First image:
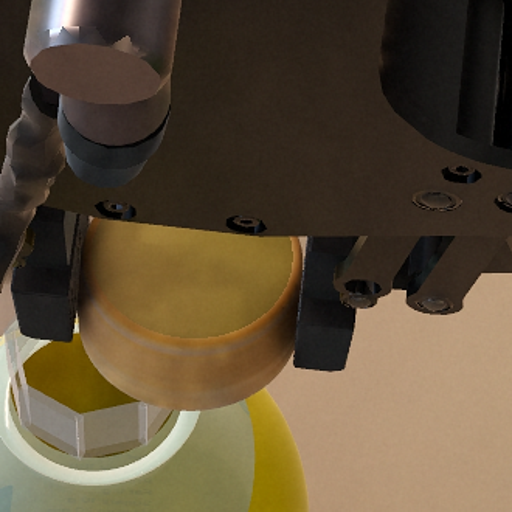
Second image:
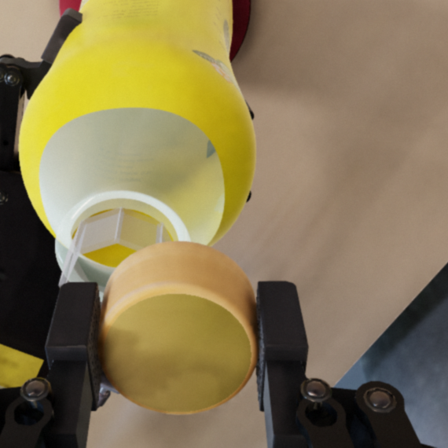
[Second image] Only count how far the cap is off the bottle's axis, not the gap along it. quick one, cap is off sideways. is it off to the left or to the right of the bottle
to the right

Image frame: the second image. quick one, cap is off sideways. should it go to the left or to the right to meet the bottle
to the left

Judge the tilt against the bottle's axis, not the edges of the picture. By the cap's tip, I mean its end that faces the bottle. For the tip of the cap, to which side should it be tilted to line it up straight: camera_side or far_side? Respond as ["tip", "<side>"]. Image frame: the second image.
["tip", "camera_side"]

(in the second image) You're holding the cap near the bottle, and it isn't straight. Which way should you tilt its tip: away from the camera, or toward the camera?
toward

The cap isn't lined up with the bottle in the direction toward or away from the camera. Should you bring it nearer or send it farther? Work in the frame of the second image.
Farther
